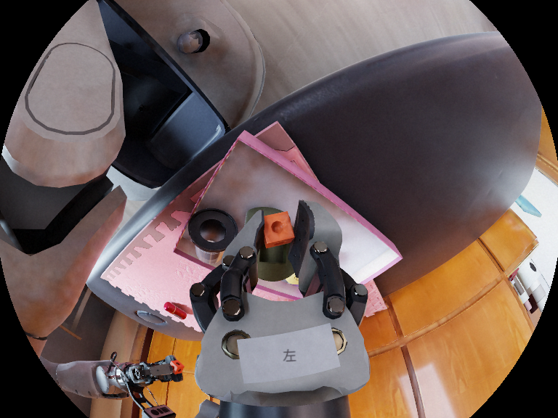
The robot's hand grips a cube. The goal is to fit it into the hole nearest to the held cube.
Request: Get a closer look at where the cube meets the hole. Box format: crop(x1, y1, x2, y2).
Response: crop(220, 180, 320, 280)
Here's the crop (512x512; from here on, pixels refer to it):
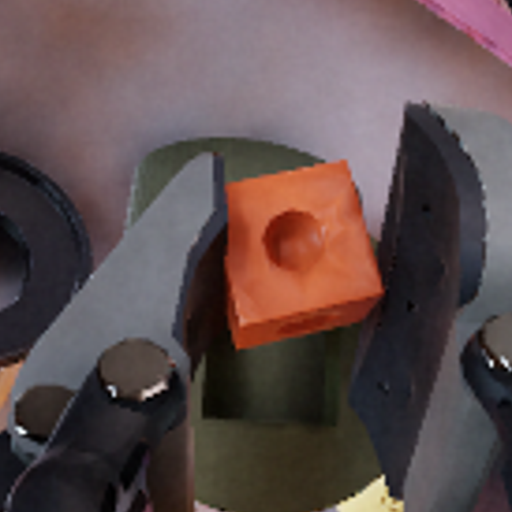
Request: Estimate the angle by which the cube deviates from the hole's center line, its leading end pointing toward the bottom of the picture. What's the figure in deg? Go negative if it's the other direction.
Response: +2
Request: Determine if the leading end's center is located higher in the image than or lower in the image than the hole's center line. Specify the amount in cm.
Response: higher, 1.01 cm
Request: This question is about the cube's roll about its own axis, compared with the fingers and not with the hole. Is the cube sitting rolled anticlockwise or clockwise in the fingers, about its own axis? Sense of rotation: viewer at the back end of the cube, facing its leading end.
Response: anticlockwise
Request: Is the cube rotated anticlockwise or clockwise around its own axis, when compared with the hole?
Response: anticlockwise
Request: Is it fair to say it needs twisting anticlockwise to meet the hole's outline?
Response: No
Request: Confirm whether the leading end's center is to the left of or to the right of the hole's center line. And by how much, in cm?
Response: left, 0.21 cm
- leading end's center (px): (283, 274)
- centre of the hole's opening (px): (273, 355)
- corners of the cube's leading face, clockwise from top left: (206, 227), (329, 201), (362, 321), (235, 350)
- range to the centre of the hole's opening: 17.2 cm
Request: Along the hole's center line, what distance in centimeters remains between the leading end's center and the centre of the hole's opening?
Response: Can't tell exactly from nearly end-on: roughly 1.40 to 3.20 cm. A look from the side would help.
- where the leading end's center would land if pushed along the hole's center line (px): (262, 296)
